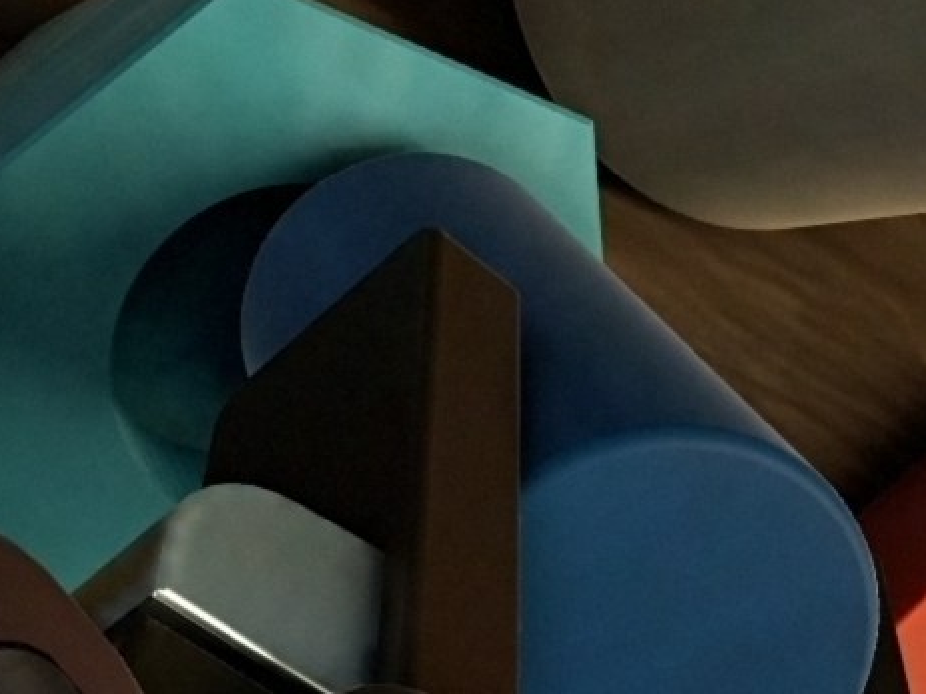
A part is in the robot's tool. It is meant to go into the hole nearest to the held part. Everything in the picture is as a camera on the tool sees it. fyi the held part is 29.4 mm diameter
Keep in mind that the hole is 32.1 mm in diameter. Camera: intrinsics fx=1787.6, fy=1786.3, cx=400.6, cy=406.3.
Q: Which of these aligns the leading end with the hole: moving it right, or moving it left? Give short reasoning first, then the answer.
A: Leading end at [408, 315], hole at [293, 365]
Gap along the axis ≈ 3.5 mm
Pushed straight in, it lands at [398, 305]
Its miss has a component of 105.6 px right
Scale that way ≈ 11.1 px/mm
Offset = 105.6 / 11.1 = 9.5 mm
=> left
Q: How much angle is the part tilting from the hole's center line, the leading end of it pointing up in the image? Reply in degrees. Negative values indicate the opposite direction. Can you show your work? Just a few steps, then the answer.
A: Leading end at [408, 315]
50 mm back along its center line: [591, 590]
If it were straight, that would be at [635, 528]
The difference has a component of 59.3 px down in the image
At about 15.14 px/mm, that's 59.3 / 15.14 = 3.9 mm
Its back end leans asin(3.9 / 50) = 4° that way, so its leading end points up in the image
=> 4
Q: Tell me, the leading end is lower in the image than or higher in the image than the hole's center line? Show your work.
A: Leading end at [408, 315], hole at [293, 365]
Gap along the axis ≈ 3.5 mm
Pushed straight in, it lands at [398, 305]
Its miss has a component of 51.9 px up in the image
Scale that way ≈ 10.95 px/mm
Offset = 51.9 / 10.95 = 4.7 mm
=> higher
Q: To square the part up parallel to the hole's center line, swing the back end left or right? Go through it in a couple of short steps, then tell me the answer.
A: Leading end at [408, 315]
50 mm back along its center line: [591, 590]
If it were straight, that would be at [635, 528]
The difference has a component of 40.6 px left
At about 15.41 px/mm, that's 40.6 / 15.41 = 2.6 mm
Its back end leans asin(2.6 / 50) = 3° that way, so its leading end points right
=> right
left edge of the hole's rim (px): [109, 380]
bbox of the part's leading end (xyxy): [239, 148, 572, 470]
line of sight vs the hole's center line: 21 deg
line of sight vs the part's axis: 24 deg
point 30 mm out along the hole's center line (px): [383, 483]
